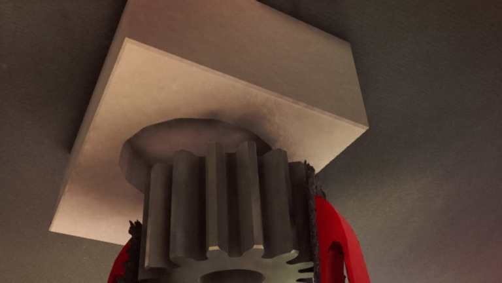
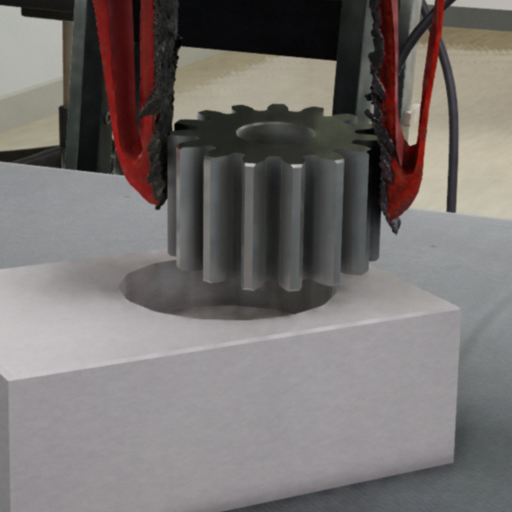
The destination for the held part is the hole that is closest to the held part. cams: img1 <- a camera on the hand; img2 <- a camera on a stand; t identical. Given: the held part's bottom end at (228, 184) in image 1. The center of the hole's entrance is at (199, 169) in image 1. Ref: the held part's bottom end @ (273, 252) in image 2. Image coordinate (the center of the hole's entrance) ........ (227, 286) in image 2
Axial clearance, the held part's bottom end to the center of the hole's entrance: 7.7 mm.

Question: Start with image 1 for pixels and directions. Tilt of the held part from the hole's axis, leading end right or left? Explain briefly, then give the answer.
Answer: Leading end at (228, 184)
20 mm back along its center line: (230, 258)
If it were straight, that would be at (227, 256)
The difference has a component of 4.2 px right
At about 4.21 px/mm, that's 4.2 / 4.21 = 1.0 mm
Its back end leans asin(1.0 / 20) = 3° that way, so its leading end points left
=> left
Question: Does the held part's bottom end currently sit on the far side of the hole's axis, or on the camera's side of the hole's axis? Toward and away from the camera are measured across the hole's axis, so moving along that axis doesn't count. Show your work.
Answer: Image 1: leading end at (228, 184), hole at (199, 169)
Image 2: leading end at (273, 252), hole at (227, 286)
Let g be the gap along the axis, d the offset away from image 1's camera, and s the offset to the right in image 1
s ≈ 8.0 mm
In image 1 it looks 3.6 mm out along the axis: 0.83 g + 0.56 d - 0.02 s = 3.6
In image 2 it looks 6.9 mm out along the axis: 0.96 g - 0.23 d - 0.19 s = 6.9
Solving: g = 7.7 mm, d = -4.6 mm
=> camera's side
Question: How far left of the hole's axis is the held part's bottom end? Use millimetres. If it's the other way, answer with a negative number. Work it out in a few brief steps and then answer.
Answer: Leading end at (228, 184), hole at (199, 169)
Gap along the axis ≈ 7.7 mm
Pushed straight in, it lands at (228, 160)
Its miss has a component of 29.0 px right
Scale that way ≈ 3.62 px/mm
Offset = 29.0 / 3.62 = 8.0 mm
=> -8.0
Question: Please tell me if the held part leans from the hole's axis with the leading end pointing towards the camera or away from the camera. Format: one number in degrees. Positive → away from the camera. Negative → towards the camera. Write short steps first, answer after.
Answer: Leading end at (228, 184)
20 mm back along its center line: (230, 258)
If it were straight, that would be at (227, 256)
The difference has a component of 2.4 px away from the camera
At about 1.75 px/mm, that's 2.4 / 1.75 = 1.4 mm
Its back end leans asin(1.4 / 20) = 4° that way, so its leading end points towards the camera
=> -4
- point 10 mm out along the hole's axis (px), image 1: (197, 200)
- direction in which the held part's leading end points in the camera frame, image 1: [-0.06, -0.83, 0.55]
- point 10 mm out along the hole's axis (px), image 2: (228, 238)
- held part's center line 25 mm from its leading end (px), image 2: (275, 133)
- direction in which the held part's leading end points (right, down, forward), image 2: [-0.02, 0.95, 0.32]
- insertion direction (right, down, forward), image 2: [-0.02, 0.97, 0.24]
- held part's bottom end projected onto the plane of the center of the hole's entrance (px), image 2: (272, 289)
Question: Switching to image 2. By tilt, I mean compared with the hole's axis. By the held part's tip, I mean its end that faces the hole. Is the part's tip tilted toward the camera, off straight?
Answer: No.
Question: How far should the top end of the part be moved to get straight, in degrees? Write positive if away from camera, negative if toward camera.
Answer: +5°
